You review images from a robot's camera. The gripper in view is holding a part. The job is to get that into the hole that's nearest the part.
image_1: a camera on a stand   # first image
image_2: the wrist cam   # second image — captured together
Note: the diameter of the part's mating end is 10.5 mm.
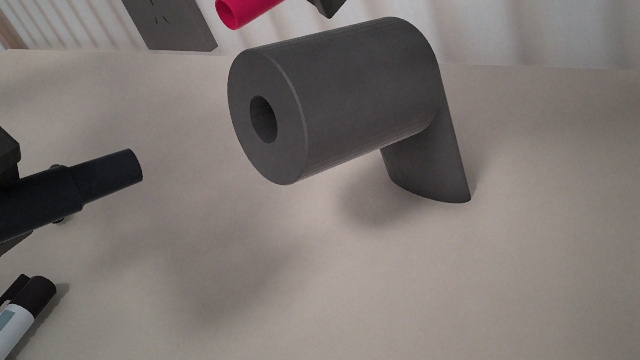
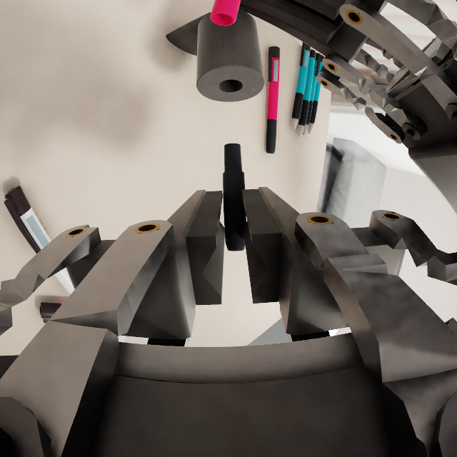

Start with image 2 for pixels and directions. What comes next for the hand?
Swing the part's back end 2 degrees to the near side, pivoting on its leading end. Then guide it straight in.
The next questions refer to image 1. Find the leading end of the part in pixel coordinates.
[134, 165]
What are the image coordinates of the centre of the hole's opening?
[263, 119]
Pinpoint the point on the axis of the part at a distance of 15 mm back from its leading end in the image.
[66, 189]
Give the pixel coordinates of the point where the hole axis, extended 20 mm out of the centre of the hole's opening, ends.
[192, 142]
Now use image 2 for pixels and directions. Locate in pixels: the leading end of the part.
[232, 145]
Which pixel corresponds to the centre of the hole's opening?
[230, 86]
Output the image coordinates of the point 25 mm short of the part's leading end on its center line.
[234, 196]
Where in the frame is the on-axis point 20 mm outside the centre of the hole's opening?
[232, 118]
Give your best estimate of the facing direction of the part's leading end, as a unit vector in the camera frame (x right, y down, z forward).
[-0.04, -1.00, -0.05]
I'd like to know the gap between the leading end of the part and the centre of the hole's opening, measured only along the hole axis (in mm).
34.6 mm
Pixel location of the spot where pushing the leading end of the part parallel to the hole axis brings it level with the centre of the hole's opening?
[229, 86]
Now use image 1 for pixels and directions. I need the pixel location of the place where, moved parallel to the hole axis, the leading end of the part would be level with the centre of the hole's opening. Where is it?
[263, 123]
